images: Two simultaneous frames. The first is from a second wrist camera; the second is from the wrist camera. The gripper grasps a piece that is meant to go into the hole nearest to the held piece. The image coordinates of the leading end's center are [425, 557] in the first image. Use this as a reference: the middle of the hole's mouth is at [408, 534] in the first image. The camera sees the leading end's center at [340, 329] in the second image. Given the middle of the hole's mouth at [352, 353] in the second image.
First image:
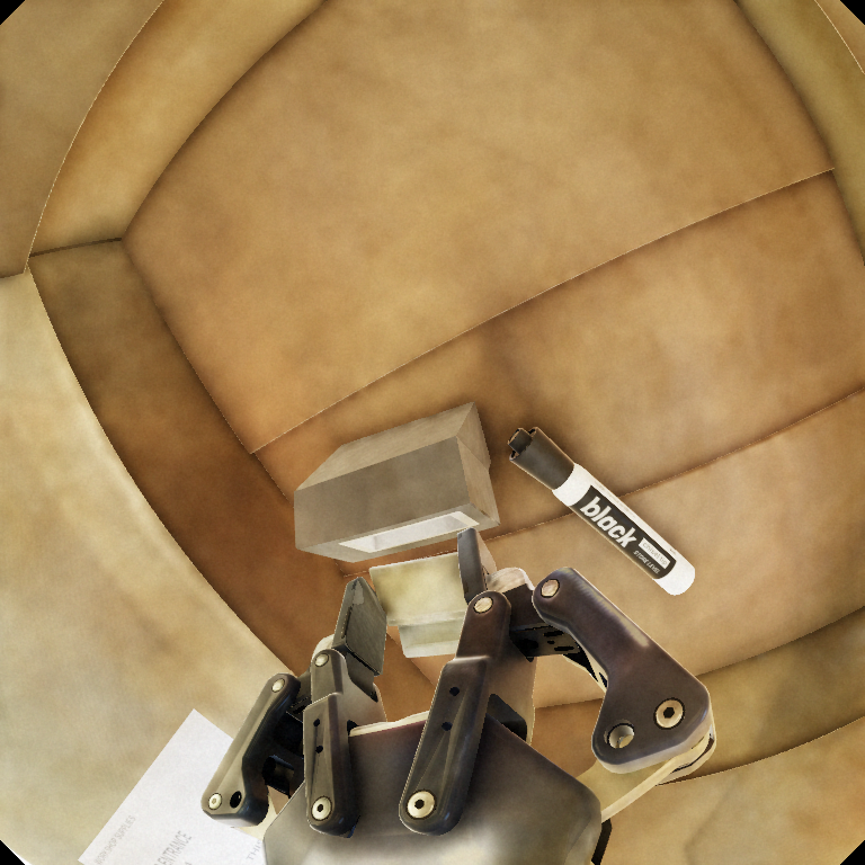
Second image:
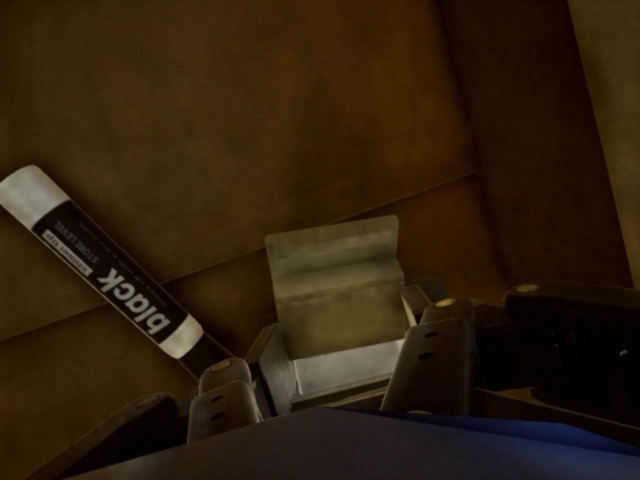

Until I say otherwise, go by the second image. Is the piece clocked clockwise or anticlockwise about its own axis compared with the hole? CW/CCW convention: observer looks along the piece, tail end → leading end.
clockwise
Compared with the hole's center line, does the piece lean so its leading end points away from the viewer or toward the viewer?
toward
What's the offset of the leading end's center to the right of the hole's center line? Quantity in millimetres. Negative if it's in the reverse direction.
-4
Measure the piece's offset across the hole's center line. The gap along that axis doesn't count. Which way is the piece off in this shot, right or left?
It's off to the left.
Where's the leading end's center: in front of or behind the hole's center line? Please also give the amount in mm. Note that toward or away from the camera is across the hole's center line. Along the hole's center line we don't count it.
behind, 5 mm
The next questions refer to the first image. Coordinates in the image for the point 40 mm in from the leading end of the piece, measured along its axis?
[444, 650]
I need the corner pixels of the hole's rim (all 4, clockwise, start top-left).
[348, 542], [450, 515], [468, 525], [375, 550]
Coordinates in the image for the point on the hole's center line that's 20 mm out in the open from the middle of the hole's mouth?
[416, 583]
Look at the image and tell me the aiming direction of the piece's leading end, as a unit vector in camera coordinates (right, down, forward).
[-0.20, -0.94, 0.27]
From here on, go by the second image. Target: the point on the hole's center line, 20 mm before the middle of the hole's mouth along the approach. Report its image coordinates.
[352, 331]
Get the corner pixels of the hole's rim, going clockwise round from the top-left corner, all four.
[289, 341], [399, 315], [418, 365], [300, 395]
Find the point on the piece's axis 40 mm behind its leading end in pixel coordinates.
[337, 249]
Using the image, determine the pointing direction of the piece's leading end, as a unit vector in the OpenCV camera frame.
[0.05, 0.75, 0.66]
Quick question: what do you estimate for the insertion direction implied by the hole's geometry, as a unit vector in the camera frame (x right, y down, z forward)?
[0.05, 0.58, 0.82]
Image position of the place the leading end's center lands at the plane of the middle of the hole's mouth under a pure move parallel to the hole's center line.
[341, 339]
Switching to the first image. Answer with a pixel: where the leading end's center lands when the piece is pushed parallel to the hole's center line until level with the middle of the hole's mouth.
[421, 536]
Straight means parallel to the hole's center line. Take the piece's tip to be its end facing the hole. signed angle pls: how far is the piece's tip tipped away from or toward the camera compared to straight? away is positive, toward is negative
-13°
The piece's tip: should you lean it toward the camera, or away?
away
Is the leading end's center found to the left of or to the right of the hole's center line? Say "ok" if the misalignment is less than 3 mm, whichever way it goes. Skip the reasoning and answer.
right
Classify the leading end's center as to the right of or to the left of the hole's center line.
right
